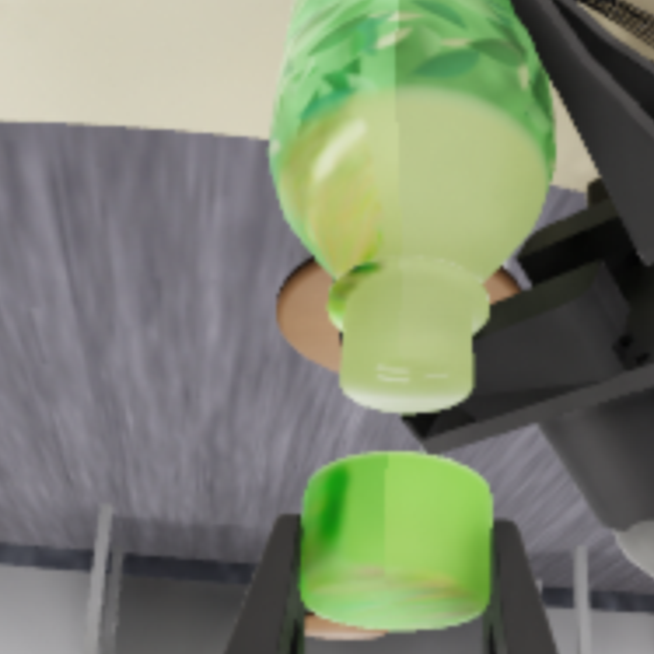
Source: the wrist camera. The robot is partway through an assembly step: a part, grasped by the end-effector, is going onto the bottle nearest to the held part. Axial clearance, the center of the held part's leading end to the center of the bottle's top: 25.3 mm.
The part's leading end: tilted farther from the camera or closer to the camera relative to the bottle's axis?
farther

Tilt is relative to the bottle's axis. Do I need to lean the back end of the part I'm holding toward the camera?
No.

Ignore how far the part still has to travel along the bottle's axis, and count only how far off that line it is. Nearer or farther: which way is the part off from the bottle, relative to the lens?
Nearer

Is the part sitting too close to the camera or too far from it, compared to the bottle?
Too close

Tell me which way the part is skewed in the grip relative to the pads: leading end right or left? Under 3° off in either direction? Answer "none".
none

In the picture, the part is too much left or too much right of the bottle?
Too much left

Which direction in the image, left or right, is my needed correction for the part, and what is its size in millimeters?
Right, 1.1 mm

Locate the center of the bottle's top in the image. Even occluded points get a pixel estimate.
(406, 384)

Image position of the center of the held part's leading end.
(398, 494)

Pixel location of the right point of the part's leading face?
(491, 497)

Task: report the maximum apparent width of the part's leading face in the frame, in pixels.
187

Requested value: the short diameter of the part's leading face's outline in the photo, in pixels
80

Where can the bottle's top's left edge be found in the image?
(339, 383)

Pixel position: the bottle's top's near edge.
(407, 350)

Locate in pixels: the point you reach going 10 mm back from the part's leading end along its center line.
(396, 552)

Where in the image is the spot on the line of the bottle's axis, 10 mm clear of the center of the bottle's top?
(405, 434)

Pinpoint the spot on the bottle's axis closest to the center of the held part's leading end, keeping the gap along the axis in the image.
(404, 515)

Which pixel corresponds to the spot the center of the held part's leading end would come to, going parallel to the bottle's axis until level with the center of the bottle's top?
(400, 358)
